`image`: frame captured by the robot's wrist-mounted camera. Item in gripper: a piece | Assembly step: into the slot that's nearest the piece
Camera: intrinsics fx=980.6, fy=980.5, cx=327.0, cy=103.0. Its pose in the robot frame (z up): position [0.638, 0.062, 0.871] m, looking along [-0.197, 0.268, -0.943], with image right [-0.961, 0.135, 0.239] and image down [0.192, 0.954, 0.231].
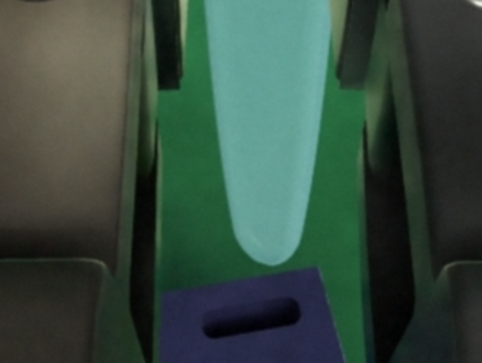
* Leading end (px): (266, 260)
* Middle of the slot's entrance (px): (251, 317)
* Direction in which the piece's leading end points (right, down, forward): [-0.04, 0.84, 0.55]
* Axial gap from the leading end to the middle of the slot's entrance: 13.5 mm
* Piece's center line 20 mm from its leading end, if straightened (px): (266, 163)
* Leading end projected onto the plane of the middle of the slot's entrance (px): (266, 315)
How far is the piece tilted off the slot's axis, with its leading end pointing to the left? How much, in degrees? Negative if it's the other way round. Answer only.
0.6
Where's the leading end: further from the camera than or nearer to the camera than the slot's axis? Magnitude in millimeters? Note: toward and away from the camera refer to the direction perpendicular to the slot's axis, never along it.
0.2 mm further
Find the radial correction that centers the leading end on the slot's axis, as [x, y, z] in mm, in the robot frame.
[2.3, -0.2, -0.2]
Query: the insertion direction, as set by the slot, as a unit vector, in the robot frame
[0.04, 0.86, -0.50]
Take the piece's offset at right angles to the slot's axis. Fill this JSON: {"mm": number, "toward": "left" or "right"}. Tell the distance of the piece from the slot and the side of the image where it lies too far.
{"mm": 2.3, "toward": "right"}
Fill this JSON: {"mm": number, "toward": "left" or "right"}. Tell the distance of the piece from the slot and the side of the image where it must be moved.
{"mm": 2.3, "toward": "left"}
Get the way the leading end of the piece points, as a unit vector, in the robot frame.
[0.09, 0.94, -0.33]
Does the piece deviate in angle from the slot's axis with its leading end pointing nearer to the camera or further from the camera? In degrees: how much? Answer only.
10.9 degrees nearer
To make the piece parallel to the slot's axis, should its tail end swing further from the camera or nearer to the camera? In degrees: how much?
10.9 degrees nearer
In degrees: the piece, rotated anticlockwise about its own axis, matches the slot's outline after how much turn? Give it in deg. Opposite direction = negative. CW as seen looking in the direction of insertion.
36.7
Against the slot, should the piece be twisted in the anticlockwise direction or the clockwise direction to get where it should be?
anticlockwise
